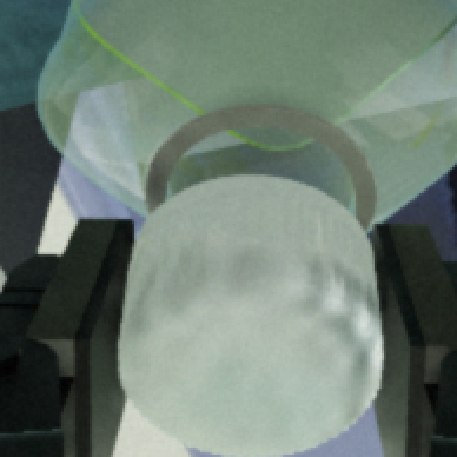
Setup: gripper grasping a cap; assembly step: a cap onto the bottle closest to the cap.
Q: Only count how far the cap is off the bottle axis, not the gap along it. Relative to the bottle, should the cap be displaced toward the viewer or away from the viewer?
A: Toward the viewer
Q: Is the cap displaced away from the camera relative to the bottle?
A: Yes
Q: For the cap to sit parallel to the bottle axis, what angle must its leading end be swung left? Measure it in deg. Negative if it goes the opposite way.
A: -1
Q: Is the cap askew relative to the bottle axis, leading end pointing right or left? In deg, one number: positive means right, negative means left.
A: -1
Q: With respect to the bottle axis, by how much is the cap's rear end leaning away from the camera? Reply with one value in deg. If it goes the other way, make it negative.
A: -3
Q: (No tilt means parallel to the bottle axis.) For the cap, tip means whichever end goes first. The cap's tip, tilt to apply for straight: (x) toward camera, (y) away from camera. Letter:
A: x
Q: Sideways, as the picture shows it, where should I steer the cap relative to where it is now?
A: Further right
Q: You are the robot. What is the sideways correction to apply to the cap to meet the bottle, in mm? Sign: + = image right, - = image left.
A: +0.6 mm
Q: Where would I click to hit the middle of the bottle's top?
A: (260,200)
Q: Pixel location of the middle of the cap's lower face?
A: (252,270)
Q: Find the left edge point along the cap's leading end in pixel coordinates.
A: (130,265)
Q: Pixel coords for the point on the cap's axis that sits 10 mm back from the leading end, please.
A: (251,326)
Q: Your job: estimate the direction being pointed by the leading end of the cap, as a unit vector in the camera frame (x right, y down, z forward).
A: [0.01, -0.50, 0.86]
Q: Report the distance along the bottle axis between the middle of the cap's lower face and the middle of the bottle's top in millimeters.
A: 11.3 mm
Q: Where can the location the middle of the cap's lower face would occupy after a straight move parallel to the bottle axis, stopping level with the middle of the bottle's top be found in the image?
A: (255,209)
